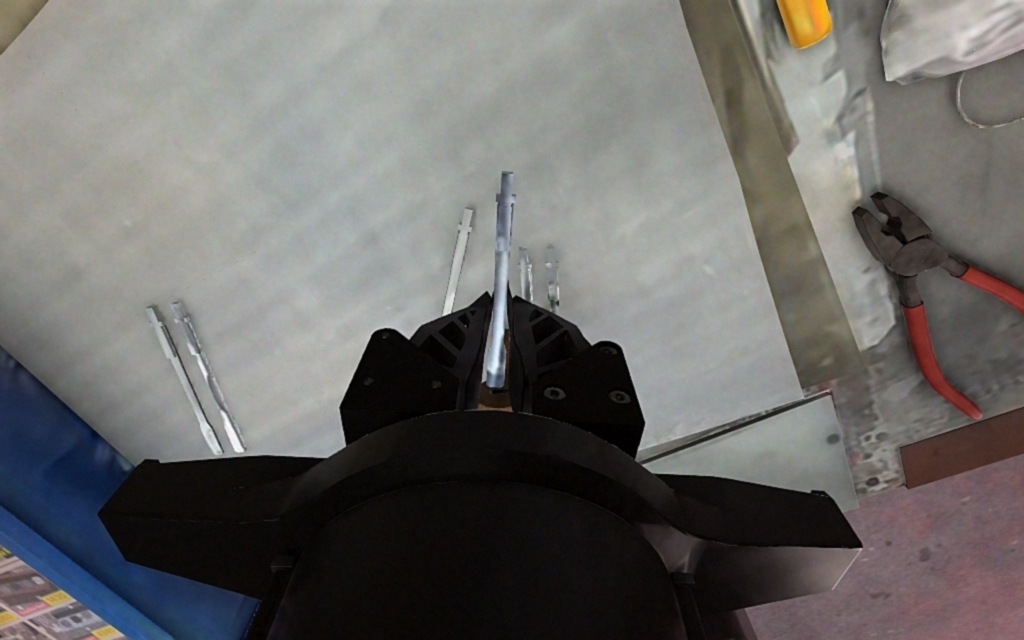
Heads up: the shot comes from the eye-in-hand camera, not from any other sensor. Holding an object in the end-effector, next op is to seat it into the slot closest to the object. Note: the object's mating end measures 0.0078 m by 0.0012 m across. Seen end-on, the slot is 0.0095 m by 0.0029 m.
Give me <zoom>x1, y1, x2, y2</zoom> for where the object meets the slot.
<zoom>460, 330, 560, 430</zoom>
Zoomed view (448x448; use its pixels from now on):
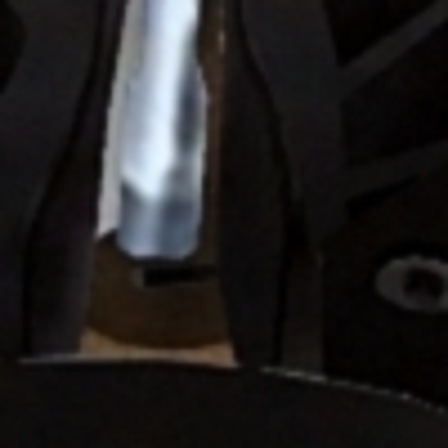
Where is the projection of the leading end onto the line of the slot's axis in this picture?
(185, 251)
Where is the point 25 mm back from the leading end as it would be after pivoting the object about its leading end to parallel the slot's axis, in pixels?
(127, 31)
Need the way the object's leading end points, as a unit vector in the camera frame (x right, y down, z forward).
[-0.06, 0.85, 0.53]
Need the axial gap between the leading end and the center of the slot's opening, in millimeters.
2.7 mm
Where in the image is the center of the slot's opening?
(188, 274)
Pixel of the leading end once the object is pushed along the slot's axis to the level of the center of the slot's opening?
(159, 278)
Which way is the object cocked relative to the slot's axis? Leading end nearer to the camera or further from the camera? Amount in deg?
Further, 6°
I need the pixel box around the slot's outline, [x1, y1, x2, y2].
[140, 262, 237, 286]
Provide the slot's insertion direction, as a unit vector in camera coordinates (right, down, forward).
[0.10, 0.89, 0.45]
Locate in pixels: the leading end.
(156, 255)
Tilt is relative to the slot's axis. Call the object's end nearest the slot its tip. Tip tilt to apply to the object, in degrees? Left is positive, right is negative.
-8°
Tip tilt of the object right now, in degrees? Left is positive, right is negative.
+8°
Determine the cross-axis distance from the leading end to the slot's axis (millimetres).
2.8 mm
